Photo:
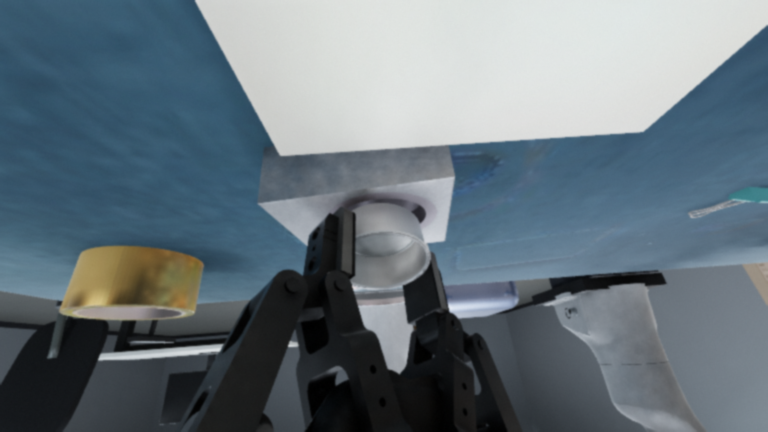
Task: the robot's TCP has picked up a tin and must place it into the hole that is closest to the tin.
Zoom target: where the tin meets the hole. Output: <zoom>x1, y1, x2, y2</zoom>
<zoom>300, 140, 500, 340</zoom>
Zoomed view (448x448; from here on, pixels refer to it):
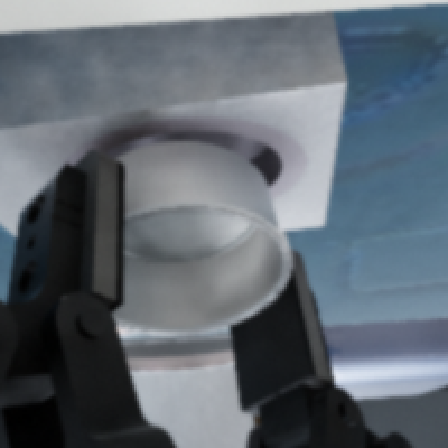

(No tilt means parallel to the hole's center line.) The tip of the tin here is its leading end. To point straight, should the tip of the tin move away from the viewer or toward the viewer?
toward

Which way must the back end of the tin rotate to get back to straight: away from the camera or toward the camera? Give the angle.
Away from the camera, 19°

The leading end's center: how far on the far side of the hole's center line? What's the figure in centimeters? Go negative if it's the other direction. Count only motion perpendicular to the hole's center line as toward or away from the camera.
0.1

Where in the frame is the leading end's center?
(175, 206)

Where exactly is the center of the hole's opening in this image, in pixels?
(183, 178)

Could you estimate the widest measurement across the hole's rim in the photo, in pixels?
199

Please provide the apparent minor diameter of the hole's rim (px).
81

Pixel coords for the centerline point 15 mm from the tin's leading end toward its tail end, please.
(180, 255)

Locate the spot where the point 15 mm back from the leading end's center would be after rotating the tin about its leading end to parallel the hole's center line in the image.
(180, 264)

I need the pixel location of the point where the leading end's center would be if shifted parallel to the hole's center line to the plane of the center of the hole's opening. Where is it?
(173, 180)
